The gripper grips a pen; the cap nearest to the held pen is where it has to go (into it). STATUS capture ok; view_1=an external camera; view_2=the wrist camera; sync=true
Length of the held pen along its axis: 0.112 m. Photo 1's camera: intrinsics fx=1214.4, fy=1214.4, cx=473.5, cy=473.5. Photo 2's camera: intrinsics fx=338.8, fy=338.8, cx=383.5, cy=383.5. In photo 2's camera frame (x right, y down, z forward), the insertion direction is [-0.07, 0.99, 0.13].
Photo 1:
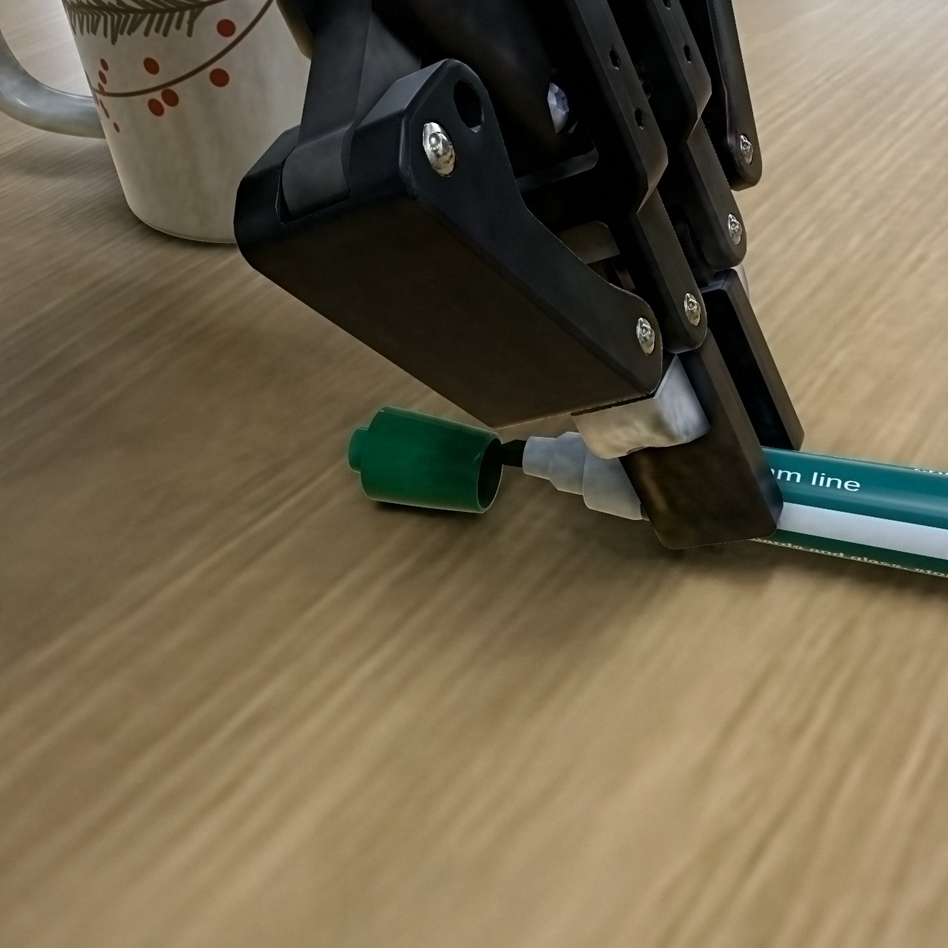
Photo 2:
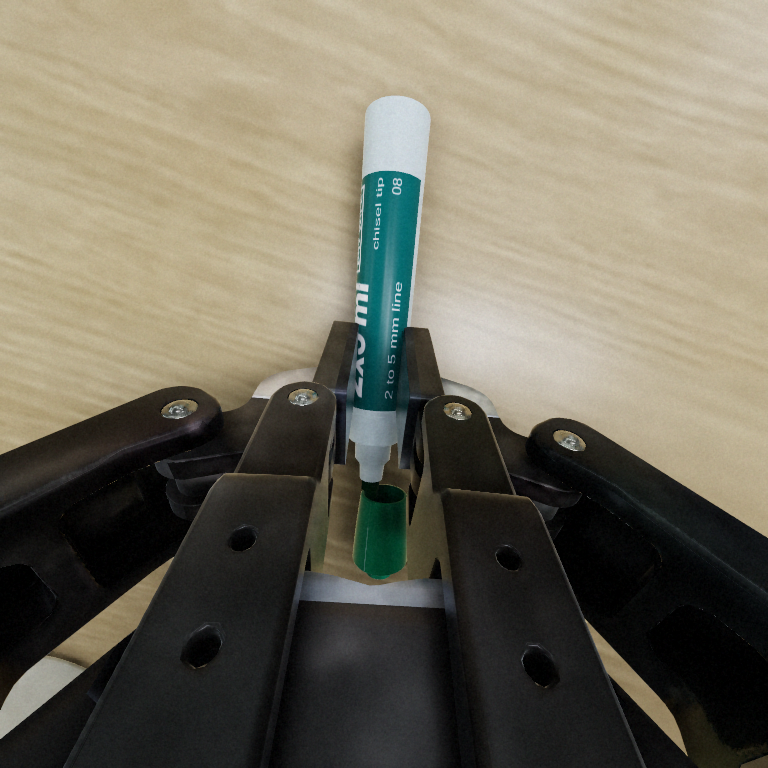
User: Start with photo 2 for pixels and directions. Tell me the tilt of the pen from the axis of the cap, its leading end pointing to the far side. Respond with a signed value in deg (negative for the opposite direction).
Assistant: 1

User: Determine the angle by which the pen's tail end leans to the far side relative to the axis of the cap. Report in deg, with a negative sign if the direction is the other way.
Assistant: -1

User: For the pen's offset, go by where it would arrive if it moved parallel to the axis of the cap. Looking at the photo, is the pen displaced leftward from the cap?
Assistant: Yes

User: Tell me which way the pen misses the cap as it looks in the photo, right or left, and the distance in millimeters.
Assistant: Left, 3.8 millimeters

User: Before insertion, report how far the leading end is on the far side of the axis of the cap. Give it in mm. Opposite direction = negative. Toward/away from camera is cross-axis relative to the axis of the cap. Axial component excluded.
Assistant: -2.4

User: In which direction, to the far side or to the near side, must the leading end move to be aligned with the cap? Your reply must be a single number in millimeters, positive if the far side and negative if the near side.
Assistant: 2.4

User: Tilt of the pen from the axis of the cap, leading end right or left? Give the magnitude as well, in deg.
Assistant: 0°
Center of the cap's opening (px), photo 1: (490, 473)
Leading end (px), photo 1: (497, 452)
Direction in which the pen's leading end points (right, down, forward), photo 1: [-0.93, -0.16, 0.33]
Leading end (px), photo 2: (372, 495)
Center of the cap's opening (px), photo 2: (384, 493)
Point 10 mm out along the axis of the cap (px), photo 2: (386, 464)
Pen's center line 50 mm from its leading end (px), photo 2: (384, 341)
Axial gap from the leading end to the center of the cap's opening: 0.2 mm
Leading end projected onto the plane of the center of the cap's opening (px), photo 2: (372, 495)
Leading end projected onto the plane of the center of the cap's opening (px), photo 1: (496, 451)

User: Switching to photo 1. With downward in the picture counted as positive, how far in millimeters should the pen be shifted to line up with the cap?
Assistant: +4.3 mm
